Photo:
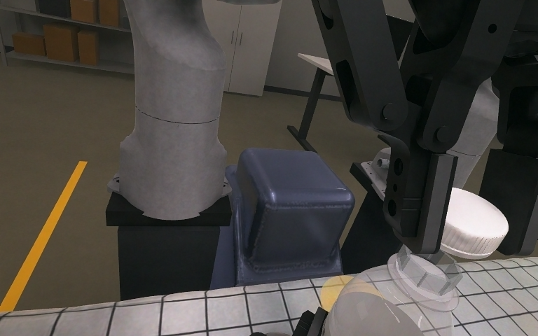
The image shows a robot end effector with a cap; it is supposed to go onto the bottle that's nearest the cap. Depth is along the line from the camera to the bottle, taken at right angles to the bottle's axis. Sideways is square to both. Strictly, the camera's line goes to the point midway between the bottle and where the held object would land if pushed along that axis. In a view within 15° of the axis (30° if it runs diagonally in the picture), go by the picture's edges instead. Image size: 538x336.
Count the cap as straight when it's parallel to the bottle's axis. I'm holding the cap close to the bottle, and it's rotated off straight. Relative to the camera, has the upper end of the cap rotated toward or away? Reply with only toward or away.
toward

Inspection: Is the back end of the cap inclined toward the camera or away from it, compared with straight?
The back end is inclined 9° toward the camera.

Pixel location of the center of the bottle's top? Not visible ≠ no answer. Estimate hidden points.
x=432, y=259

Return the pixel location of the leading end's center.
x=451, y=230

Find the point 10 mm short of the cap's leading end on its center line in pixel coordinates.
x=462, y=211

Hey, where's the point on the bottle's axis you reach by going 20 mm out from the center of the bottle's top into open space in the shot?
x=457, y=223

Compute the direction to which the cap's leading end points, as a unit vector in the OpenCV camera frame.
[-0.07, 0.83, 0.55]

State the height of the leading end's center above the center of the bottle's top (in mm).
16 mm

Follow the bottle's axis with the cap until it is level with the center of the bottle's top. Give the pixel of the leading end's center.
x=432, y=257

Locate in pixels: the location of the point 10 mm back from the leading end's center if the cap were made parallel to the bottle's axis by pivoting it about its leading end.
x=464, y=211
